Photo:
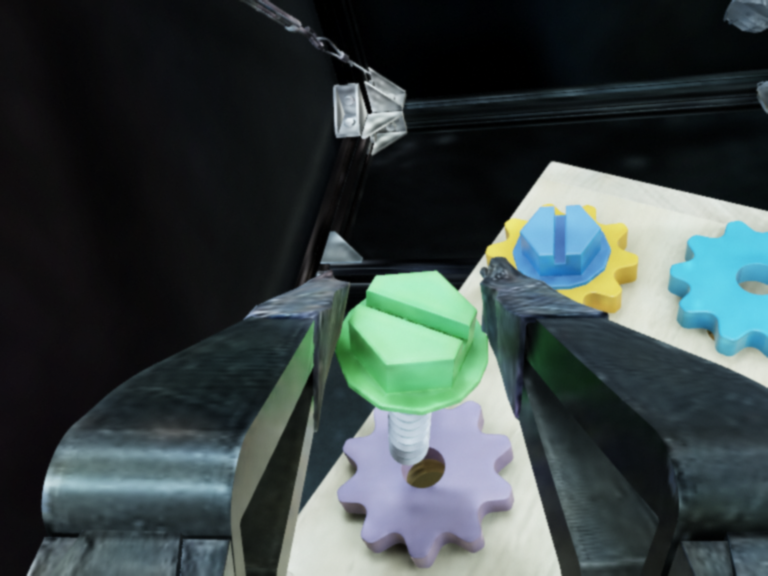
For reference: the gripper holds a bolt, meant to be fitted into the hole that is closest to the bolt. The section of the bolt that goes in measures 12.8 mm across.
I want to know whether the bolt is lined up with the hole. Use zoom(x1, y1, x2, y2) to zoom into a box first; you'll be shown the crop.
zoom(280, 290, 540, 550)
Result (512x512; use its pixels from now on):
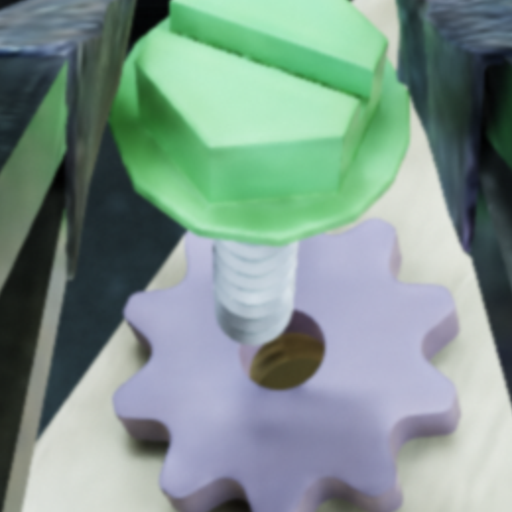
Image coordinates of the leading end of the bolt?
[253, 311]
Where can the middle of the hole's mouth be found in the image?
[281, 348]
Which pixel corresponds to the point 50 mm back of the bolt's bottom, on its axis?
[260, 105]
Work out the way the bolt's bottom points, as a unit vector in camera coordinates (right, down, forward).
[0.01, 0.64, 0.77]
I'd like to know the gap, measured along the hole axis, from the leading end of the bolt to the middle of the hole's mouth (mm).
19.9 mm
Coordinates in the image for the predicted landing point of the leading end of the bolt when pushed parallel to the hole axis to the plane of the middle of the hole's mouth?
[278, 372]
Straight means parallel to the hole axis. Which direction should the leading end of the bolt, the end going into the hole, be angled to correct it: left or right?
right
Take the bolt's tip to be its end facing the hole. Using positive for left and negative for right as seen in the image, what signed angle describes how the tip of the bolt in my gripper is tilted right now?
11.1°
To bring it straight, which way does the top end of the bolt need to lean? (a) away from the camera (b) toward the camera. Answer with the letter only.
a
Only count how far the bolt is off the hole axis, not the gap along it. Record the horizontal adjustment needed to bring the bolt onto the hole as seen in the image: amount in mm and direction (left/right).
1.8 mm right
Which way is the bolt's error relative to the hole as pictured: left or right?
Left
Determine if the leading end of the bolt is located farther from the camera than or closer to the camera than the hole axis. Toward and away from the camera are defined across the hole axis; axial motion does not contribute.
Closer
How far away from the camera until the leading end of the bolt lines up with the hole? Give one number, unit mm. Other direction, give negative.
3.6
